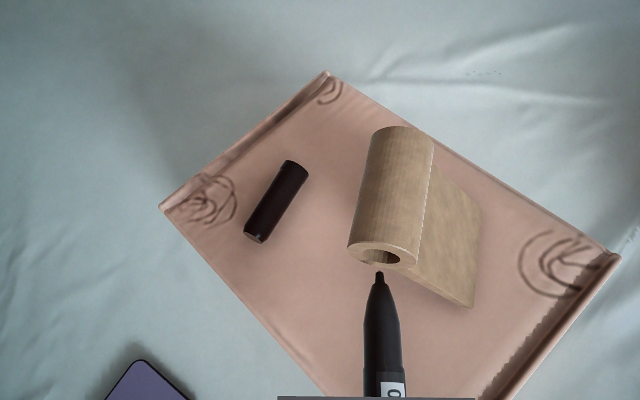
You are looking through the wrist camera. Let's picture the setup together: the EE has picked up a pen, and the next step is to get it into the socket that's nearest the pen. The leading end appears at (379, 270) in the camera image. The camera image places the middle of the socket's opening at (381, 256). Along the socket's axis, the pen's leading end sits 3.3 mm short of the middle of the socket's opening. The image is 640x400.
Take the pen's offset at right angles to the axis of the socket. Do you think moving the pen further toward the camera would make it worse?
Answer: No
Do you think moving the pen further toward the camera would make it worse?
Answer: No
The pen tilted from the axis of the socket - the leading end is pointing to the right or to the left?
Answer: Left
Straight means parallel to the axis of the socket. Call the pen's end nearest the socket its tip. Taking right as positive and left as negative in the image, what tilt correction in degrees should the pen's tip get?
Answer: 12°
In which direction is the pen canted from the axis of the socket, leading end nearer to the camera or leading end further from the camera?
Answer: Further
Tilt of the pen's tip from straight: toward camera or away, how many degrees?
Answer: Away, 4°
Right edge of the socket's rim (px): (400, 260)
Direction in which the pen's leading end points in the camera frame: [0.03, -0.86, 0.50]
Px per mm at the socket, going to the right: 2.6
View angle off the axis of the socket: 71°
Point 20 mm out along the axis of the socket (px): (372, 306)
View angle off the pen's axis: 69°
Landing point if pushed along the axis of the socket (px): (380, 262)
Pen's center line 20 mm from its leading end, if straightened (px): (370, 319)
